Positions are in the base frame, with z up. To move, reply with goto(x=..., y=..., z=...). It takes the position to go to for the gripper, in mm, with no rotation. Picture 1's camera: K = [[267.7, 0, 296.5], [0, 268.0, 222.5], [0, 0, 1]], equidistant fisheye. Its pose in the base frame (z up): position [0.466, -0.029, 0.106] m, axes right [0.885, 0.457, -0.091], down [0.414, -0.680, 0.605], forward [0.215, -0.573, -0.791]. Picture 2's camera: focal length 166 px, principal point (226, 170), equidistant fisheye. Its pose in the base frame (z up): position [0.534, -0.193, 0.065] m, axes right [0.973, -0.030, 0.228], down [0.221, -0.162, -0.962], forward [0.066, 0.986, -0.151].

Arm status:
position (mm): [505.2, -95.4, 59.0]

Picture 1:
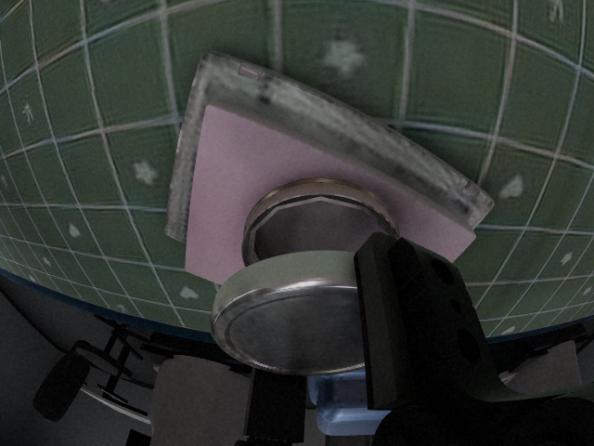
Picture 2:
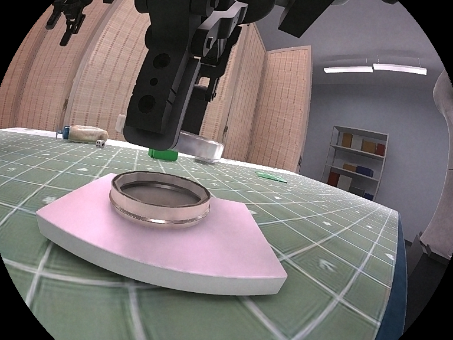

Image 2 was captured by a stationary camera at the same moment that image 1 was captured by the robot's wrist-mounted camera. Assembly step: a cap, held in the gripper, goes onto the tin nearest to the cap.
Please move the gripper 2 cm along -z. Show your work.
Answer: Now at [505.2, -95.4, 59.0]
Move by [0.0, 0.0, -20.0]
x: 505.2 + 0.0 = 505.2
y: -95.4 + 0.0 = -95.4
z: 59.0 - 20.0 = 39.0
Answer: goto(x=505.2, y=-95.4, z=39.0)
